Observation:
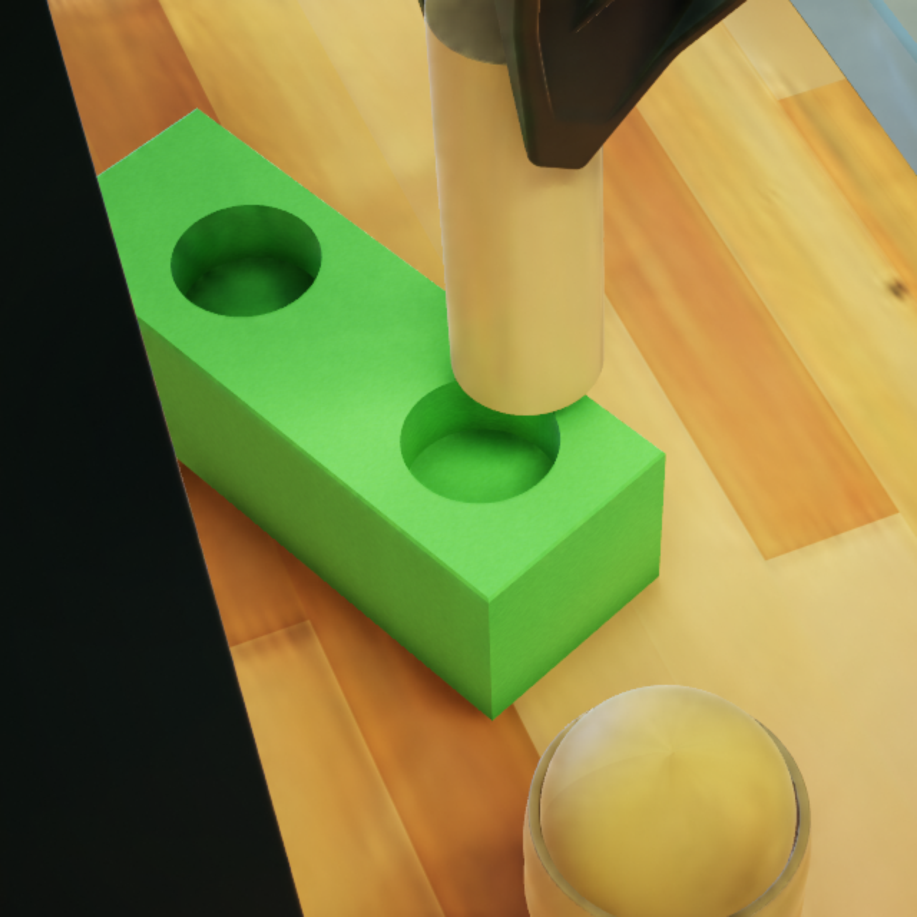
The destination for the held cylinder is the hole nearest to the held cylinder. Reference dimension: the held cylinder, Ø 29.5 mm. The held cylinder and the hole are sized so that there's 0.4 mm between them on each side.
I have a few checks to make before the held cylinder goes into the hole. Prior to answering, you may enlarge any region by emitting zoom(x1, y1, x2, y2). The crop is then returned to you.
zoom(260, 10, 800, 550)
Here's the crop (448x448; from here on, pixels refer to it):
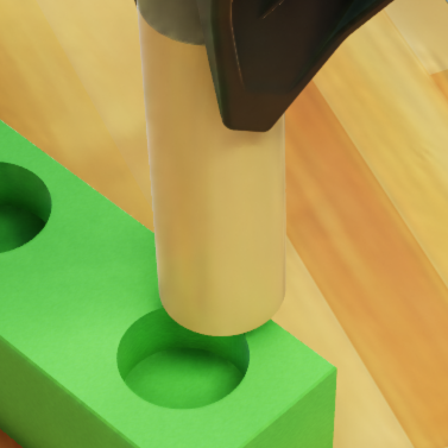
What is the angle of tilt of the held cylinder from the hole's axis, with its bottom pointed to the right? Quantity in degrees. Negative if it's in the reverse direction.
1
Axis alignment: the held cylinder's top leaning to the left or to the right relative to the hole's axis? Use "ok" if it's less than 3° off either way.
ok
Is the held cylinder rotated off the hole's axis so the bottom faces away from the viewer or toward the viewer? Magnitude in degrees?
0°
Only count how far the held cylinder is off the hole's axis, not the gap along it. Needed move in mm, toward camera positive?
18.2 mm
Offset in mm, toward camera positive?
-18.2 mm
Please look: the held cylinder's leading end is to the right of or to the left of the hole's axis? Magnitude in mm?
9.4 mm right
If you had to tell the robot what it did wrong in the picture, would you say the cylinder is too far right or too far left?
I'd say it's too far right.
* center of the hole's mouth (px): (183, 356)
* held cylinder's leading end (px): (222, 286)
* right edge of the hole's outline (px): (249, 354)
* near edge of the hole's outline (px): (183, 409)
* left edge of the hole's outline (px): (116, 357)
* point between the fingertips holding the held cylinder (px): (206, 84)
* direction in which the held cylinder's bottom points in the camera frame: [0.05, 0.62, 0.79]
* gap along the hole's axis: 2.5 mm
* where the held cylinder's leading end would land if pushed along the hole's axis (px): (222, 293)
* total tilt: 1°
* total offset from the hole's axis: 20.5 mm
